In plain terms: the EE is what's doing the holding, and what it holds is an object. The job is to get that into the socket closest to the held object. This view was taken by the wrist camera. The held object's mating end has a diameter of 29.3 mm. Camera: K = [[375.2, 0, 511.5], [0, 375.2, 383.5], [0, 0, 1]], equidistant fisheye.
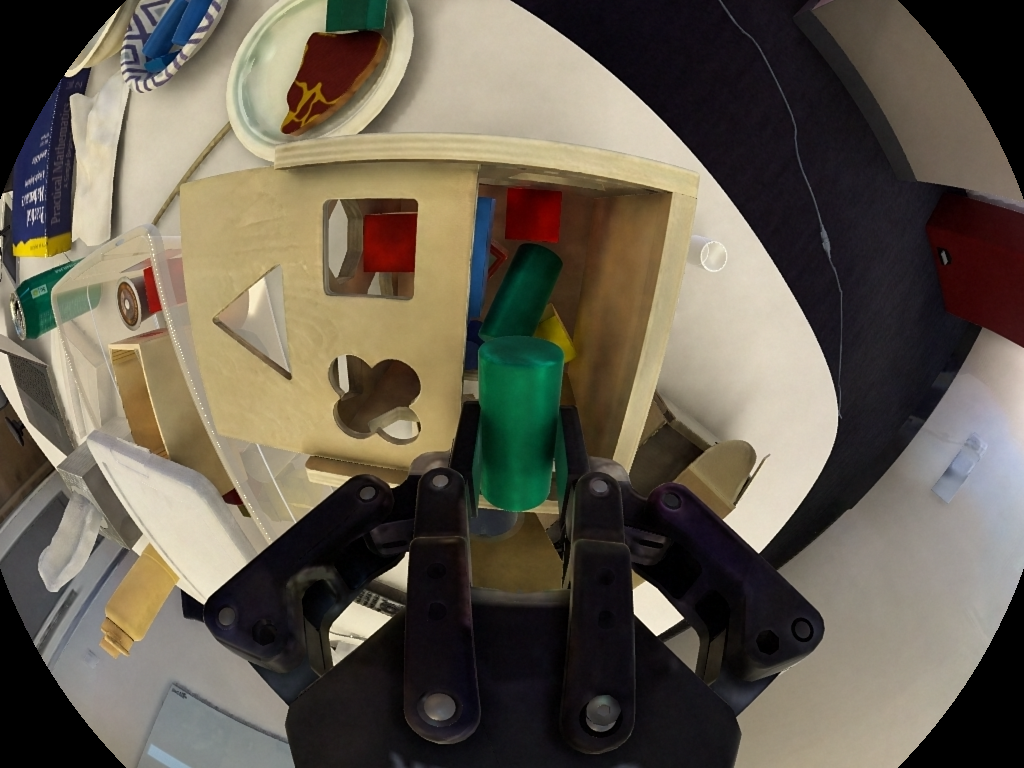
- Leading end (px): [515, 487]
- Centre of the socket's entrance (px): [486, 512]
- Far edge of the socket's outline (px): [489, 490]
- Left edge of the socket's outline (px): [454, 507]
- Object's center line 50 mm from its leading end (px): [519, 376]
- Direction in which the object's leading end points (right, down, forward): [-0.03, 0.90, 0.44]

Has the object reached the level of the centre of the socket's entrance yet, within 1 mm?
No
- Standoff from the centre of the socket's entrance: 33 mm
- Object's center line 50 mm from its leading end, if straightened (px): [531, 377]
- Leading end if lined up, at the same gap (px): [491, 461]
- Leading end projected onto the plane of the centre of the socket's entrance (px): [507, 538]

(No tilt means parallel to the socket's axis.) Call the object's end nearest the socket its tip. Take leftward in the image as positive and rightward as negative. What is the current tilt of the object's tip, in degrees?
-5°

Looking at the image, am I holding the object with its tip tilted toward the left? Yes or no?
No

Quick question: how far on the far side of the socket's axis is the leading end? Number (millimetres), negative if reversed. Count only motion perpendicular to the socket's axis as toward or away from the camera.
-16
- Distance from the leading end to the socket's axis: 19 mm
